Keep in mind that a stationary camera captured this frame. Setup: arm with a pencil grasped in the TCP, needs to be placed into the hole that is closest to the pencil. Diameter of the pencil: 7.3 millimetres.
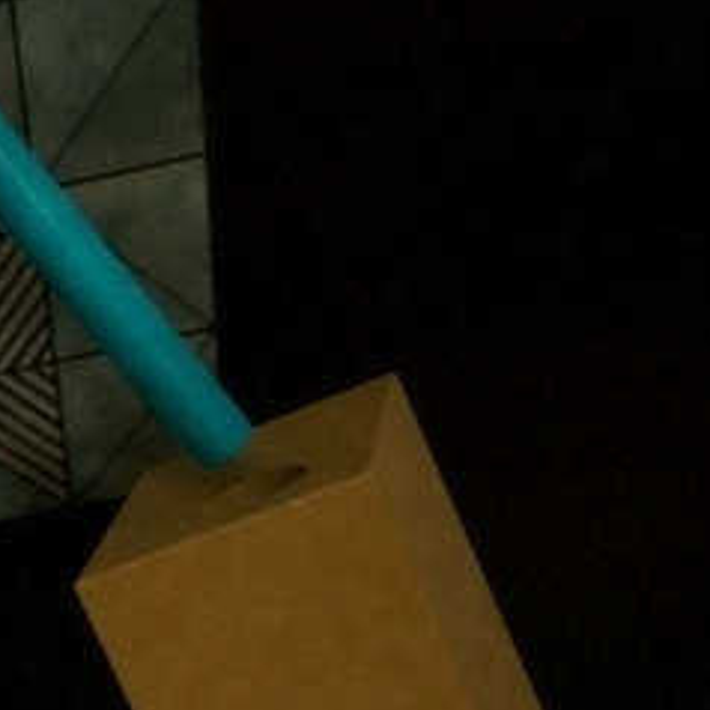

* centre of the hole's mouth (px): (253,490)
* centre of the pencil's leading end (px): (229,453)
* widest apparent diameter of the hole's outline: 117 px
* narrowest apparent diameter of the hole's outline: 24 px
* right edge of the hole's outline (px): (307,466)
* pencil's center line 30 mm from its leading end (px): (63,247)
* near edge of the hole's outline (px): (258,501)
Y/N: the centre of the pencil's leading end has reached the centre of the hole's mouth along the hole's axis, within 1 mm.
no
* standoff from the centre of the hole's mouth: 4 mm
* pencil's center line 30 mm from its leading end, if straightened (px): (118,207)
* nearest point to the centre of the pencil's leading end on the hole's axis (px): (237,456)
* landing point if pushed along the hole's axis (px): (245,486)
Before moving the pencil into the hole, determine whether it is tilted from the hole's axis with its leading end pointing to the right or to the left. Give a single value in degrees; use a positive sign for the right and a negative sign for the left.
13
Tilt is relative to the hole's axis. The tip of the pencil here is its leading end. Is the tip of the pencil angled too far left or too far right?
Too far right
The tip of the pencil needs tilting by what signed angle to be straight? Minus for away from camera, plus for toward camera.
+6°
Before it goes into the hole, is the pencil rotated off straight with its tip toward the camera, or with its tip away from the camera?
It's rotated with its tip away from the camera.
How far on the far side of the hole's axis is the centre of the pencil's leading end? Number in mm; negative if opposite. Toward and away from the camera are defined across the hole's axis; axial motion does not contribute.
3
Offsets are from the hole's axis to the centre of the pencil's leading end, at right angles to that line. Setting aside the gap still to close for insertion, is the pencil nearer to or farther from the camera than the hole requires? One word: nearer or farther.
farther
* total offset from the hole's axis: 3 mm
